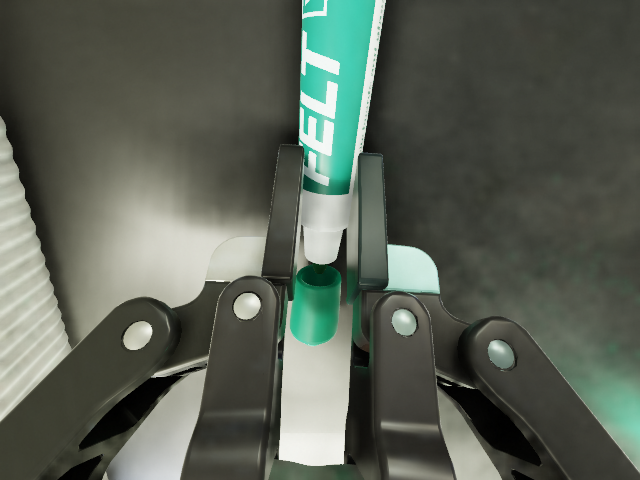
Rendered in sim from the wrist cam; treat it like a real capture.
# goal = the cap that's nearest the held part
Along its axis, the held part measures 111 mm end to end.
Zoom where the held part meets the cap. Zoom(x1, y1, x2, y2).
zoom(240, 130, 420, 310)
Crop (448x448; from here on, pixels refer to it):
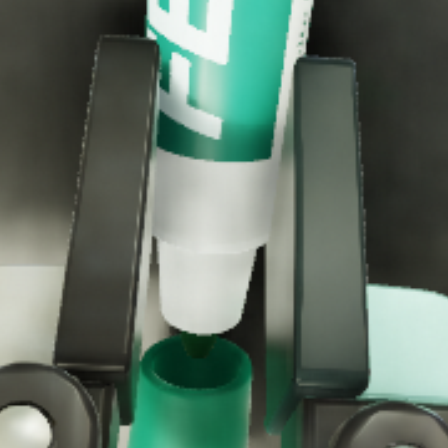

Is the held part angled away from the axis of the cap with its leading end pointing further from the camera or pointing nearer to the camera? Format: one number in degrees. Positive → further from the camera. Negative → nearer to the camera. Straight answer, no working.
5

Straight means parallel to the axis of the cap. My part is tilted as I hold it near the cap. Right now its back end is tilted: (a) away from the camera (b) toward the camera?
b

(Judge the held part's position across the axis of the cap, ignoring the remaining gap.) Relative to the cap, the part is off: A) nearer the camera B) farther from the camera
B

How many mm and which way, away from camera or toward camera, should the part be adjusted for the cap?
1.5 mm toward the camera.
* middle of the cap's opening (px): (197, 361)
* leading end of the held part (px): (197, 353)
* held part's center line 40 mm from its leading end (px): (222, 72)
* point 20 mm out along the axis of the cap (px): (210, 231)
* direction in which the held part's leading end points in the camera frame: [-0.07, 0.86, 0.50]
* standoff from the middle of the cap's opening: 0.5 mm
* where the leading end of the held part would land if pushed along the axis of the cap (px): (197, 356)
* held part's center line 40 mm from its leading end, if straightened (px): (225, 66)
